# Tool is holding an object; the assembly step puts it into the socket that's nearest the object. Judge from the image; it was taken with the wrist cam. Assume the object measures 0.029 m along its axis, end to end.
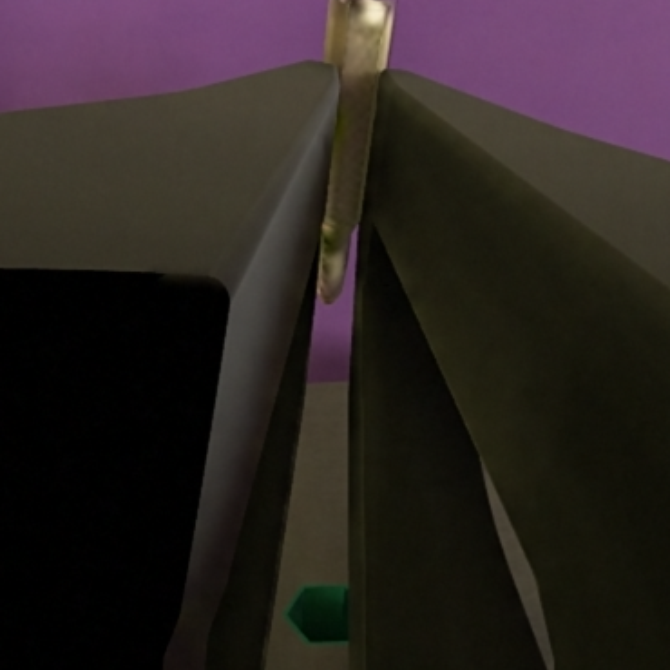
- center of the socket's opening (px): (327, 613)
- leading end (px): (327, 300)
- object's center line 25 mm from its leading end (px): (358, 44)
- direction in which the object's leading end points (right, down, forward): [-0.13, 0.84, 0.53]
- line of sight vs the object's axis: 51°
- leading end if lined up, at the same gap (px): (356, 317)
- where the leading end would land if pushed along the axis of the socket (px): (302, 590)

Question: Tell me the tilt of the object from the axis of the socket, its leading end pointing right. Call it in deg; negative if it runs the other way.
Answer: -2

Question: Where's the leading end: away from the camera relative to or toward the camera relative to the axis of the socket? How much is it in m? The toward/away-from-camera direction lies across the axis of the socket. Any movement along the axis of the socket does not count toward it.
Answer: away, 0.003 m

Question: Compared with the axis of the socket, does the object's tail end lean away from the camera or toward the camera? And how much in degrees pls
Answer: toward, 13°

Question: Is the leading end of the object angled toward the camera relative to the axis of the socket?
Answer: no
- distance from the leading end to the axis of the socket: 0.004 m
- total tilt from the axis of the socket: 13°
